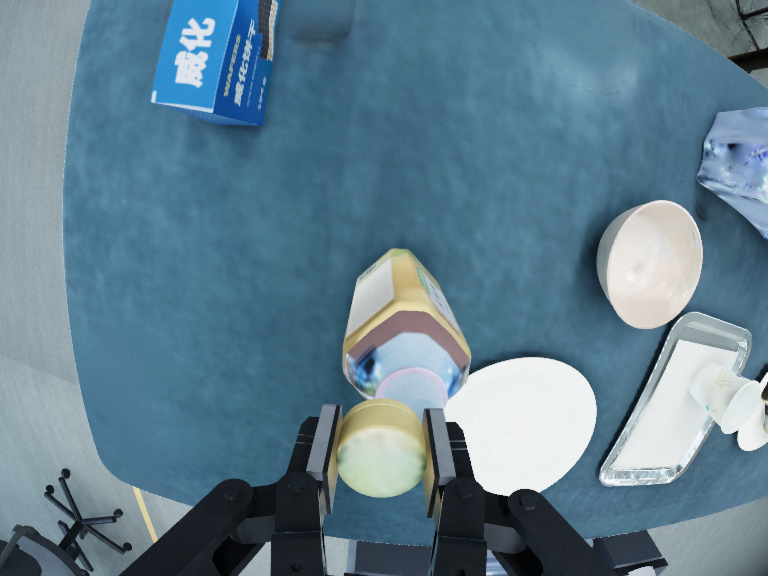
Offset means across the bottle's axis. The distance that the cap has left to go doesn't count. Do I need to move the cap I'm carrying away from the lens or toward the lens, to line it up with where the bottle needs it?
I need to move it away from the lens.
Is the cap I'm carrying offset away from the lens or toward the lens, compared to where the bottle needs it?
It's offset toward the lens.
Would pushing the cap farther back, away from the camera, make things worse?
No
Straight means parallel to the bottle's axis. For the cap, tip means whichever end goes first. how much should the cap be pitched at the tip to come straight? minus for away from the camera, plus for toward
+7°
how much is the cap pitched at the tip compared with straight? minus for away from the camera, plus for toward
-7°
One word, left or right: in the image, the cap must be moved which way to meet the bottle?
right
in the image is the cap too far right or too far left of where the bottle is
too far left
